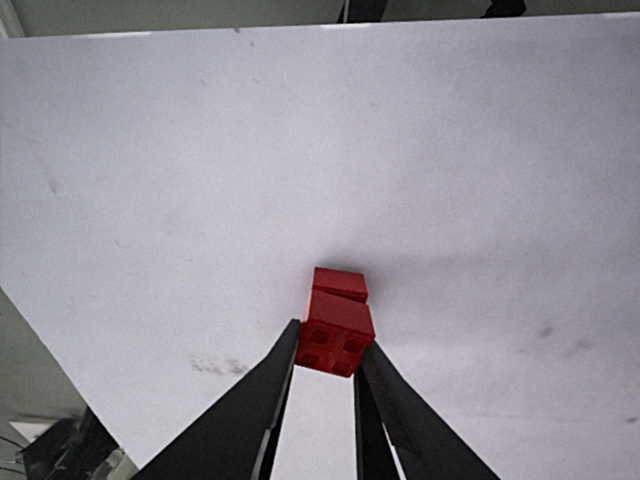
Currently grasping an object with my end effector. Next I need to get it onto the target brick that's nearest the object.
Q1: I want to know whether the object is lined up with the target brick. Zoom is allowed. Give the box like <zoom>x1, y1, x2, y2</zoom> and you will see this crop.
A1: <zoom>290, 250, 420, 380</zoom>
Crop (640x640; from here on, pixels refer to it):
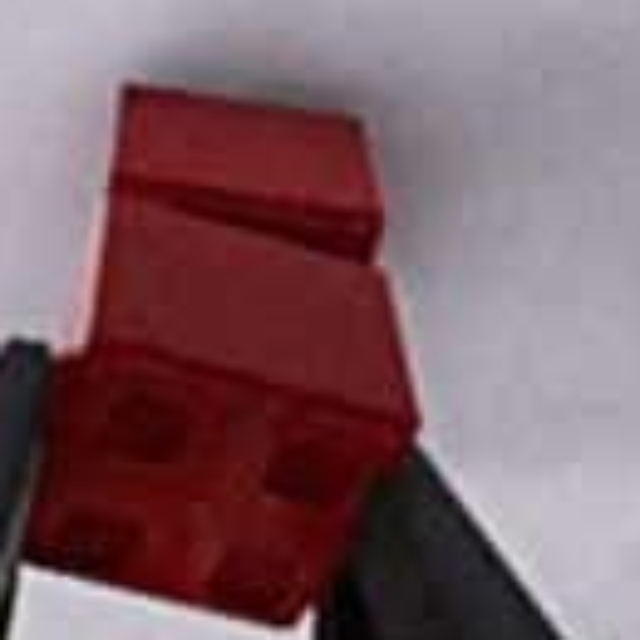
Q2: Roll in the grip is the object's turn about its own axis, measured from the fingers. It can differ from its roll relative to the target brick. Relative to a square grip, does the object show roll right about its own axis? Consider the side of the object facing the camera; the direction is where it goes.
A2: Yes
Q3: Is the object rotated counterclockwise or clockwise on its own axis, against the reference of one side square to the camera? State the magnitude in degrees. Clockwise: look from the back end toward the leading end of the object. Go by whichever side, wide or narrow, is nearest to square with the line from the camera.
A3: 19° clockwise
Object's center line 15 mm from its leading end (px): (202, 453)
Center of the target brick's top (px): (224, 313)
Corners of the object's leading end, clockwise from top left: (109, 188), (390, 270), (284, 464), (31, 395)
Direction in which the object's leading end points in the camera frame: [0.05, -0.41, 0.91]
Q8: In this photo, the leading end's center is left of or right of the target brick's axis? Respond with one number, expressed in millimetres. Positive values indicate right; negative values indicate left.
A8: -2.4
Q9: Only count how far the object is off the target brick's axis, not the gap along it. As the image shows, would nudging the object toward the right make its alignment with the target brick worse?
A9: No
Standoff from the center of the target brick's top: 3.4 mm
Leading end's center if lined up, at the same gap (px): (224, 336)
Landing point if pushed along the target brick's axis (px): (202, 313)
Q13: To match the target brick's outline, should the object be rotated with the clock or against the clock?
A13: against
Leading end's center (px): (202, 335)
